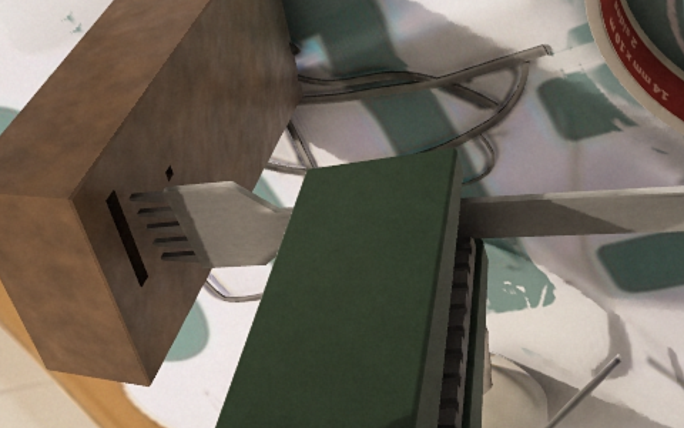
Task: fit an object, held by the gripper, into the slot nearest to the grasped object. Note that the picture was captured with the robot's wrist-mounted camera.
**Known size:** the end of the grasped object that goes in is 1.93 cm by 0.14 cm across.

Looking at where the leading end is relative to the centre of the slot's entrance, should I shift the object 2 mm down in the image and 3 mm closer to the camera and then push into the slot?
No. Swing the object's tail end 6° down in the image and 5° farther from the camera, pivoting on its leading end. Turn it 3° clockwise, as seen from its tail end. Then make that move, and slide it straight in.
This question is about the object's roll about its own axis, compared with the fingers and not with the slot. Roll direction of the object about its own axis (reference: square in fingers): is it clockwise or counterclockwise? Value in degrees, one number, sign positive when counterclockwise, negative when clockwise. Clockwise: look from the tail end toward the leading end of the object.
3
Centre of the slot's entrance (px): (127, 240)
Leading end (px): (145, 227)
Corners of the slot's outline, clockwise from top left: (113, 188), (148, 276), (141, 288), (105, 200)
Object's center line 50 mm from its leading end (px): (416, 218)
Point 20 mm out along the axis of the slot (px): (230, 250)
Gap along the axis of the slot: 2 mm
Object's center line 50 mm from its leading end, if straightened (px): (423, 252)
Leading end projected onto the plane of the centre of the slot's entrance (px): (138, 227)
